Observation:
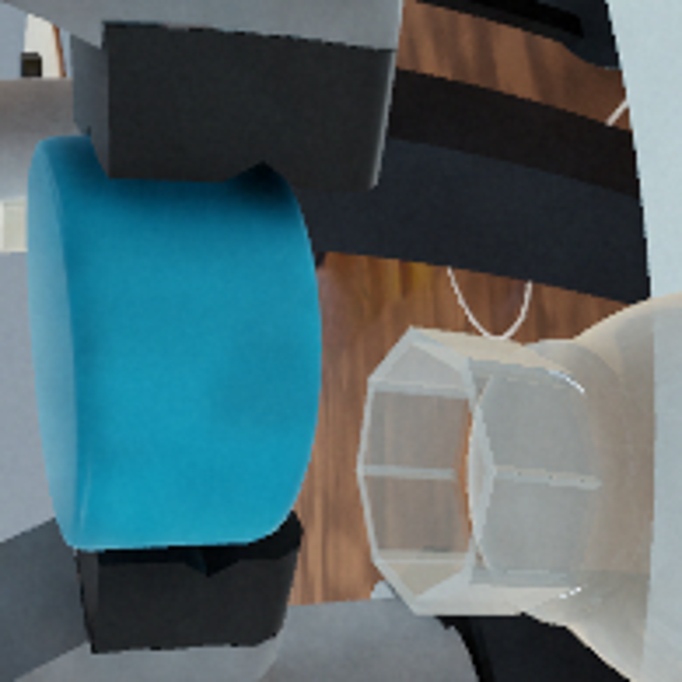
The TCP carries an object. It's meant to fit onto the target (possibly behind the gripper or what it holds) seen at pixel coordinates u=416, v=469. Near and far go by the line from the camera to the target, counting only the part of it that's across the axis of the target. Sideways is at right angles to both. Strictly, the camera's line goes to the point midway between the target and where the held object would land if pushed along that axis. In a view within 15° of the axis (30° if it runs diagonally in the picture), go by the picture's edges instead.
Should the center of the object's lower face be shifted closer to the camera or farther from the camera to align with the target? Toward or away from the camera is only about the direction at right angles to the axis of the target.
farther
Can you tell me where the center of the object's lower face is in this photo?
(249, 339)
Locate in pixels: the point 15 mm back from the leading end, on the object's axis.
(46, 344)
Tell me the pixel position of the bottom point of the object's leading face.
(255, 539)
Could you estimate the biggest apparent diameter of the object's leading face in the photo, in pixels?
403 px
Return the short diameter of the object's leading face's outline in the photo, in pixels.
133 px
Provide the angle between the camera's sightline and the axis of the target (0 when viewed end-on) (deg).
61.6°
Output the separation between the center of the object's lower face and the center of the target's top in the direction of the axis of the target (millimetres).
17 mm
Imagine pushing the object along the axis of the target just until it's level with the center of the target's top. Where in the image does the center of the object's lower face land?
(452, 356)
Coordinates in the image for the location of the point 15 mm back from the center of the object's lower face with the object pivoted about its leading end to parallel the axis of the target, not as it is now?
(46, 340)
